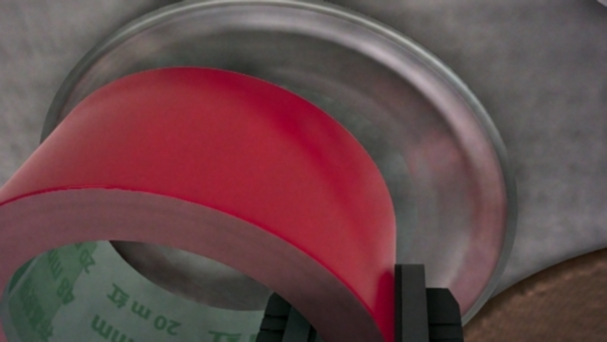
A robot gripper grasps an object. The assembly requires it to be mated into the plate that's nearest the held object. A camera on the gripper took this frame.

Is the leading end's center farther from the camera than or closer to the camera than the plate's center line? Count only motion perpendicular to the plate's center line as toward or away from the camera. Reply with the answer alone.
closer
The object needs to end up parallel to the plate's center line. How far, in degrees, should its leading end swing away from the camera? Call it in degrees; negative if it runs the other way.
4
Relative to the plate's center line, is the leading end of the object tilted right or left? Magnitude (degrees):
right, 1°
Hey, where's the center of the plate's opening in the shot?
(270, 232)
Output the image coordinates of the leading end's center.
(219, 225)
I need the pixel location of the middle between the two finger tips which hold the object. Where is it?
(363, 311)
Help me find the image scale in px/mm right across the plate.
3.3
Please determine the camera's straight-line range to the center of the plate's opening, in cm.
16.8 cm
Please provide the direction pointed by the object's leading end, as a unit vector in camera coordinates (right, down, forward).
[0.14, -0.60, 0.79]
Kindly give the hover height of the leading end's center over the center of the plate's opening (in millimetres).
4 mm
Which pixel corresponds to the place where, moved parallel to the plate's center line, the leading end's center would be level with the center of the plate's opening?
(223, 215)
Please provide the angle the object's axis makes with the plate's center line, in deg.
4°
